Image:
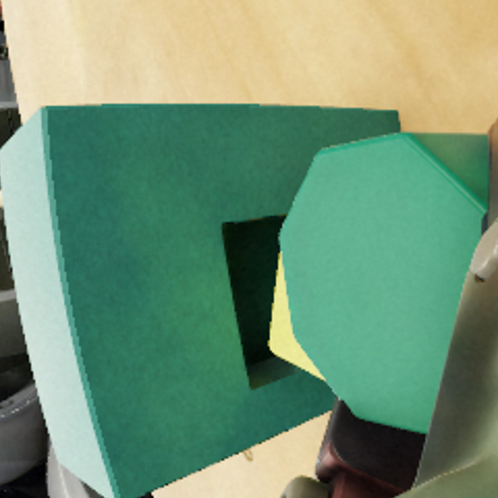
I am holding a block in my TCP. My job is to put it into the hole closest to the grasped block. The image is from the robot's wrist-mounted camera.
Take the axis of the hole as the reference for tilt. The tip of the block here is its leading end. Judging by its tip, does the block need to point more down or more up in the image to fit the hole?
down
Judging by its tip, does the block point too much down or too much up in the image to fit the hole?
up
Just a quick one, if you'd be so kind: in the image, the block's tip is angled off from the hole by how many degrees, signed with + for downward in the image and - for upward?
-2°
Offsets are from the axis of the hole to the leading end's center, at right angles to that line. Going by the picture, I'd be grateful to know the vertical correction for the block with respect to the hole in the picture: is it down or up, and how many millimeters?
Down, 4.6 mm
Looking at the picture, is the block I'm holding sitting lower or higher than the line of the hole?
higher
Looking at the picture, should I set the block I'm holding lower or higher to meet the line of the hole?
lower
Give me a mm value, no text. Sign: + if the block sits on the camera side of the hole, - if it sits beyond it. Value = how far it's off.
20.4
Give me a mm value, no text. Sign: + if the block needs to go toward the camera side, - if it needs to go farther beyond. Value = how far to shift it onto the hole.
-20.4
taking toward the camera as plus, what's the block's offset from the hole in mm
+20.4 mm
